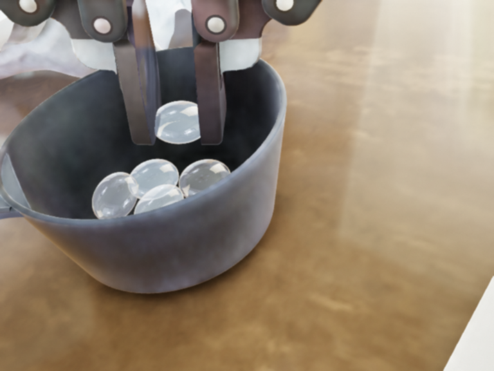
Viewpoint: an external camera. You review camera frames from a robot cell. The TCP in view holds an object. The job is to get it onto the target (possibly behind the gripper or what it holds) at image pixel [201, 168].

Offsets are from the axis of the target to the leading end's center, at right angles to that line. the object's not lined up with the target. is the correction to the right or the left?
to the right
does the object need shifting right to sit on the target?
yes
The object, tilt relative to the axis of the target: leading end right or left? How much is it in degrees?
Left, 10°
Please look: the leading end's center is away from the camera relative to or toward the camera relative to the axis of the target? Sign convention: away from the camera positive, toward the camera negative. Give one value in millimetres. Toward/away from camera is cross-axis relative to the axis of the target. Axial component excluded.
-0.2
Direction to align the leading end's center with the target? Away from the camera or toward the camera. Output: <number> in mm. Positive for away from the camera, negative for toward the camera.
+0.2
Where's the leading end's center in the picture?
(181, 131)
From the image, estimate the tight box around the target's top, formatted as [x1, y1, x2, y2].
[185, 157, 216, 178]
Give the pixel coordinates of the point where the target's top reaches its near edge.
(204, 177)
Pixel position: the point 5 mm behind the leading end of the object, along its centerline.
(180, 118)
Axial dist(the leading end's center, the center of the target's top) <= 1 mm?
No
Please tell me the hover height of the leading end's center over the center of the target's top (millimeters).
17.3 mm
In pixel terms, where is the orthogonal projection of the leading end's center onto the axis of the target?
(188, 128)
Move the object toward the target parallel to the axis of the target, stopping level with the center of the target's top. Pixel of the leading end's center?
(194, 170)
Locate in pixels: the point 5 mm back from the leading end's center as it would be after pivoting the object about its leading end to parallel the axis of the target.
(177, 118)
